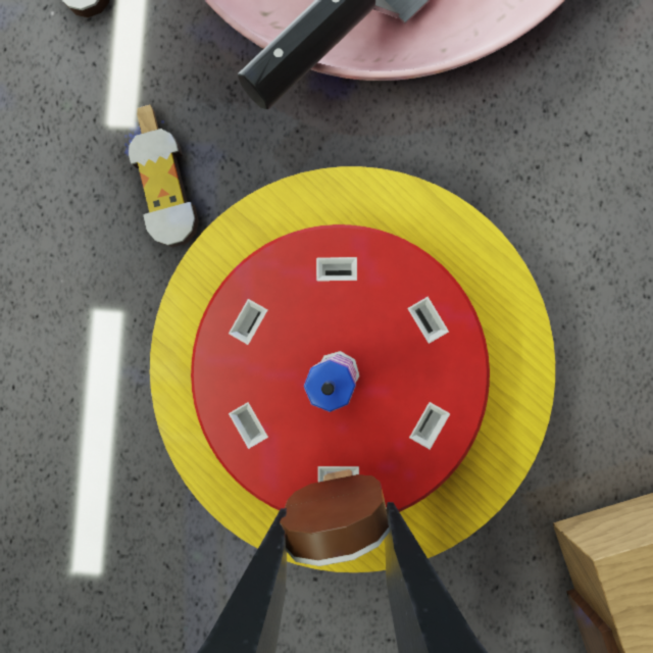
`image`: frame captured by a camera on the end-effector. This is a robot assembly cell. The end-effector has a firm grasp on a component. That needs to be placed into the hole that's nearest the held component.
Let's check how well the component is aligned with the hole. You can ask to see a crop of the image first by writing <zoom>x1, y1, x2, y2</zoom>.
<zoom>290, 400, 410, 520</zoom>
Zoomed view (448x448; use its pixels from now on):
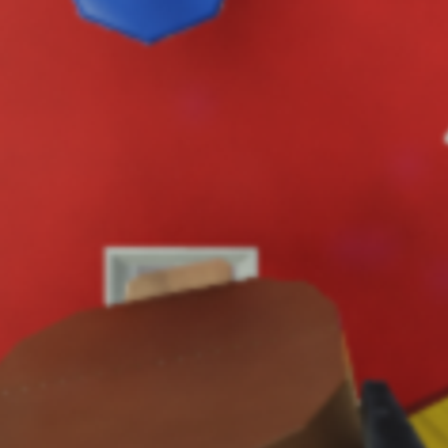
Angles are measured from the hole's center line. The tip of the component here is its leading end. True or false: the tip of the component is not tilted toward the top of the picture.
False
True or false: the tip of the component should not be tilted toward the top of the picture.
True
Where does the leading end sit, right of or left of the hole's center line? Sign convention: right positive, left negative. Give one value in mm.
+1
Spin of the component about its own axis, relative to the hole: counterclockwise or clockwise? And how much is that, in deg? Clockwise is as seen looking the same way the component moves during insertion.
12° counterclockwise
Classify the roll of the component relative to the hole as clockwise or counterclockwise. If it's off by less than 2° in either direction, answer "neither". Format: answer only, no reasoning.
counterclockwise
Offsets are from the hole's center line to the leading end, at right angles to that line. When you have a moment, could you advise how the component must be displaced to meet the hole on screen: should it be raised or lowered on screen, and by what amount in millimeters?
Lowered, 5 mm
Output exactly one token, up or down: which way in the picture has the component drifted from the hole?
up
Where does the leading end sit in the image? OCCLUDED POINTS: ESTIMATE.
(183, 272)
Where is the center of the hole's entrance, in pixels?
(181, 291)
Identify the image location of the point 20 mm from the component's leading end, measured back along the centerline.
(175, 362)
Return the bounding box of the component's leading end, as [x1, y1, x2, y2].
[137, 254, 228, 291]
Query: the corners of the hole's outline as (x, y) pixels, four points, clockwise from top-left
(116, 259), (245, 260), (246, 324), (117, 323)
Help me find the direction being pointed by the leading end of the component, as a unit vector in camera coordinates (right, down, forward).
[0.05, -0.05, 1.00]
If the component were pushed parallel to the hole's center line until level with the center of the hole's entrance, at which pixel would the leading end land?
(186, 242)
